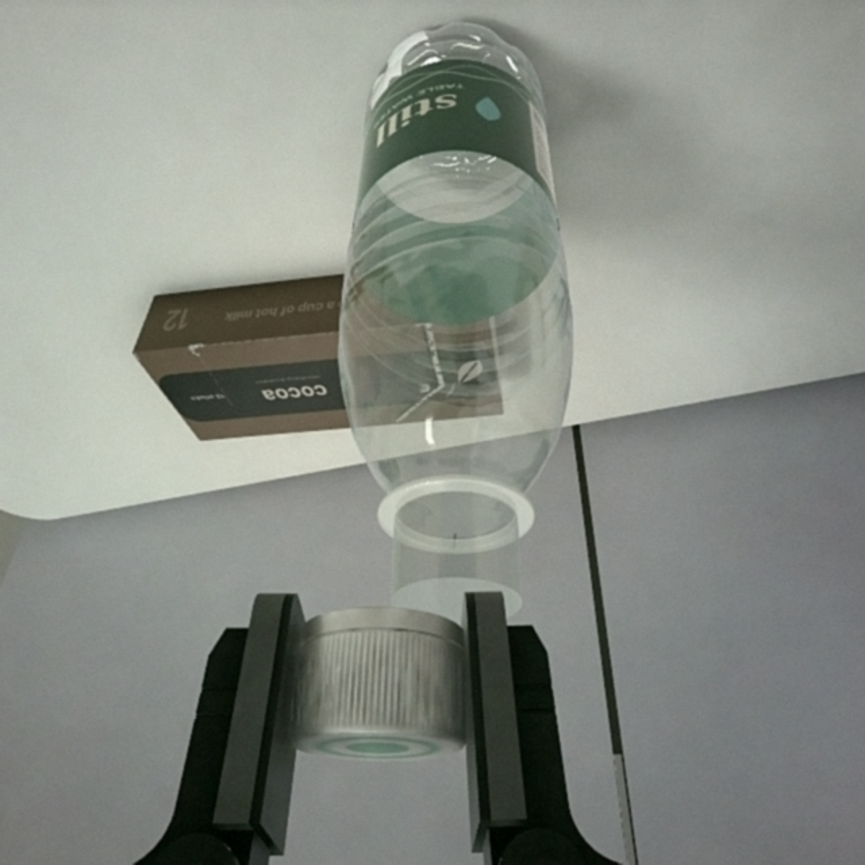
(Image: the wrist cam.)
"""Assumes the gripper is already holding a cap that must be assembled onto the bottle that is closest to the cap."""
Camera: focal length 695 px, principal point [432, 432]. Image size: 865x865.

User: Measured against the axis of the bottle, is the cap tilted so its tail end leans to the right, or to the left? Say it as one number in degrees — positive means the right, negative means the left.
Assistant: 0.2
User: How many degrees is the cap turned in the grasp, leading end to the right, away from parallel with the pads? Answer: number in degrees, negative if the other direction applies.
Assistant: 1.3
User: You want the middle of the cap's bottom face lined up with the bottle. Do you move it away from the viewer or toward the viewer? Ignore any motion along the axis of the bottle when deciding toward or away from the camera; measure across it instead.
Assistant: Away
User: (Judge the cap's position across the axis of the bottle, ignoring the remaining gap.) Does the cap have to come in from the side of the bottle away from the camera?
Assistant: No
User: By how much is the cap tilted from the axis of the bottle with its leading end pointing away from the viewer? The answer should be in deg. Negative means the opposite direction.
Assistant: -1.5
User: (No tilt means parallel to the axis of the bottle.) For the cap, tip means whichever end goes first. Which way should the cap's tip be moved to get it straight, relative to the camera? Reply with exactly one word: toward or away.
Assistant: away
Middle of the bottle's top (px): [456, 604]
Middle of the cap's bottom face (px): [383, 633]
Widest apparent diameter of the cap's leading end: 162 px
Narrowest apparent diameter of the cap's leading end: 51 px
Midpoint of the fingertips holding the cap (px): [381, 647]
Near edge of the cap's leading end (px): [380, 605]
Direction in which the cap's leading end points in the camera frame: [0.01, -0.83, 0.55]
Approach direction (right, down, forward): [0.01, -0.82, 0.58]
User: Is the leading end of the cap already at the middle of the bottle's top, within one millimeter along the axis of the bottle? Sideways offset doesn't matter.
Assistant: No
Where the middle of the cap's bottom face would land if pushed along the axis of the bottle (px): [385, 601]
